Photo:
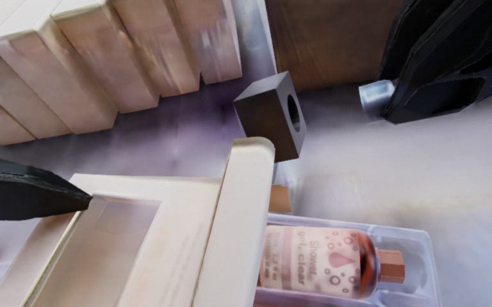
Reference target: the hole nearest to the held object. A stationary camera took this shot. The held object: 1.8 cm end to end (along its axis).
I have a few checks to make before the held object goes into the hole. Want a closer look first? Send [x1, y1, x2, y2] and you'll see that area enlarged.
[260, 20, 440, 200]
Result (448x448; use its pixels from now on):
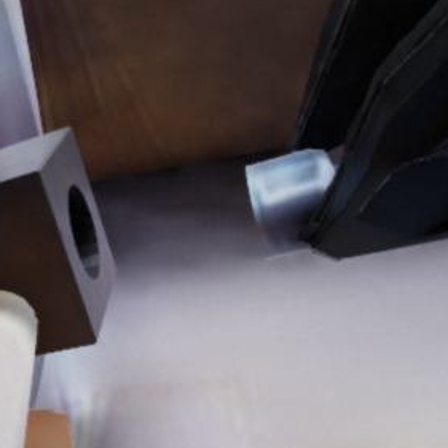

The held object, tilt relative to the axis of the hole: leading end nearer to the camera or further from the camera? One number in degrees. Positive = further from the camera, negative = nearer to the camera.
1

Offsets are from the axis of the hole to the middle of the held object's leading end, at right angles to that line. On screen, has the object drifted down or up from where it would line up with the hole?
Down

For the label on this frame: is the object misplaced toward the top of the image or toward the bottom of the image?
Bottom
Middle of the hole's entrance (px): (84, 232)
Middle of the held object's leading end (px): (255, 213)
